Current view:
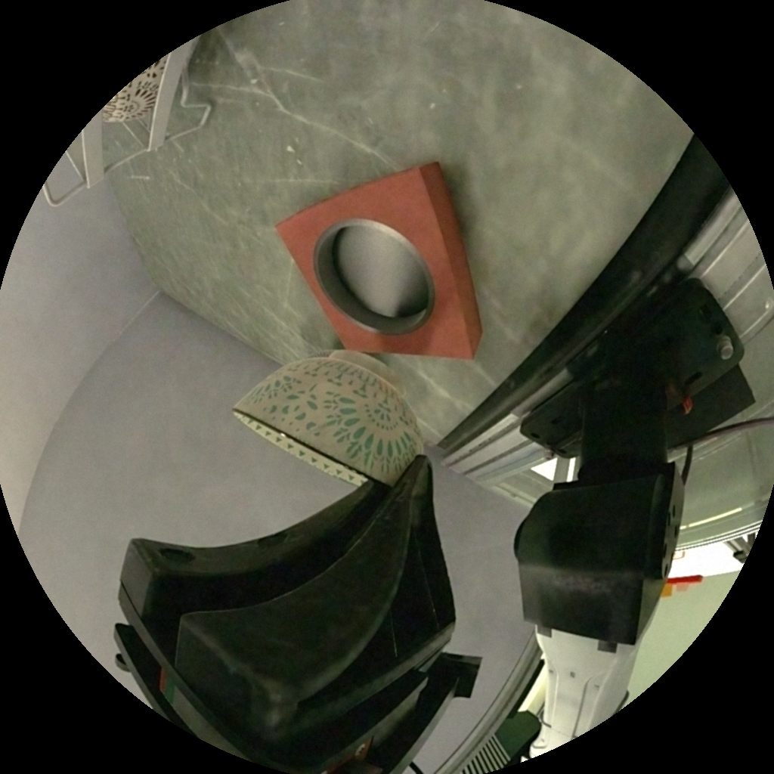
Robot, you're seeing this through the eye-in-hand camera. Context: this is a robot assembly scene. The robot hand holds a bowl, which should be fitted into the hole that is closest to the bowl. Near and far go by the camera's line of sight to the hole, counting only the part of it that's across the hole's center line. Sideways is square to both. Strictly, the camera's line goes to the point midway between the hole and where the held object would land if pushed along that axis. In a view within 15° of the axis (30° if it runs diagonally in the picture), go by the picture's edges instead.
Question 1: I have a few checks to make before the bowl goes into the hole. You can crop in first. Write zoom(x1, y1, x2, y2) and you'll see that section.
zoom(140, 90, 580, 530)
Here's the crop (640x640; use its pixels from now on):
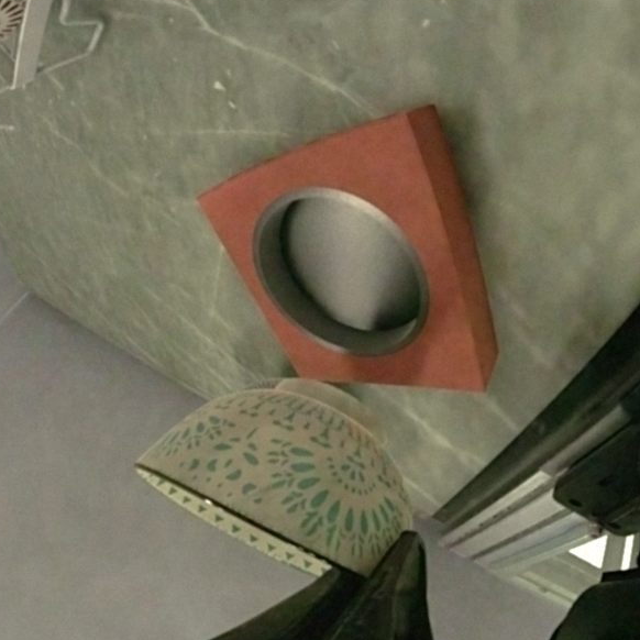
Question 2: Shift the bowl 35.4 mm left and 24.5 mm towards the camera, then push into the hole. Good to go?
No. Tilt the bowl's back end 6 degrees left and 4 degrees towards the camera, pivoting on its leading end. Then make that move, and push it straight in.
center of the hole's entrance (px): x=333, y=281
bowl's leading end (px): x=330, y=416
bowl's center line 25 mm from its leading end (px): x=305, y=465
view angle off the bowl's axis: 66 degrees
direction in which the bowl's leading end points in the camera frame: [0.39, -0.82, 0.41]
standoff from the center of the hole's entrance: 41.0 mm
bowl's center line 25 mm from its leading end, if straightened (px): x=301, y=461
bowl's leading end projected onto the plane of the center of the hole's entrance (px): x=371, y=355
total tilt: 7 degrees
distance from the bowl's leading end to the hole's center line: 43.0 mm
